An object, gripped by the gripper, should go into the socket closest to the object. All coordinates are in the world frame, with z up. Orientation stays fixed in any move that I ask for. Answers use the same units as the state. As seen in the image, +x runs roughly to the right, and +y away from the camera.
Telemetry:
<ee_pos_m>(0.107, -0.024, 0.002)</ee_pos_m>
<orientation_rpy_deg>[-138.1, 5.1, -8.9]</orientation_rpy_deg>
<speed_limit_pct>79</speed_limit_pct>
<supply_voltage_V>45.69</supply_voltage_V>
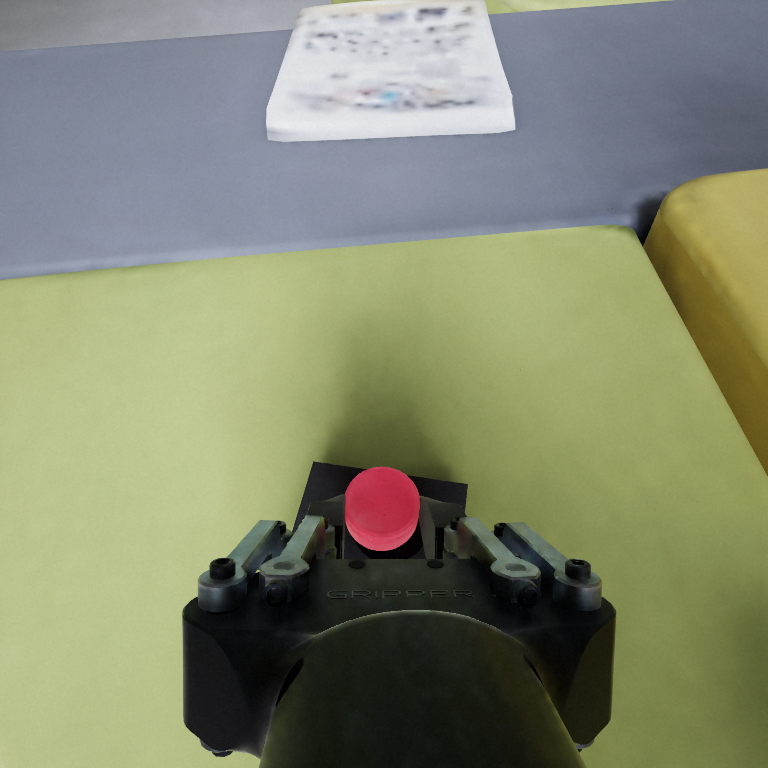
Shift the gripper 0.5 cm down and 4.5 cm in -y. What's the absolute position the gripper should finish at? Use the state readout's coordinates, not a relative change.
(0.107, -0.069, -0.003)
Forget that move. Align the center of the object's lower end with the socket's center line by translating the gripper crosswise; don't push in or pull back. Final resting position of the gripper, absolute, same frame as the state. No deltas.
(0.111, -0.025, 0.002)
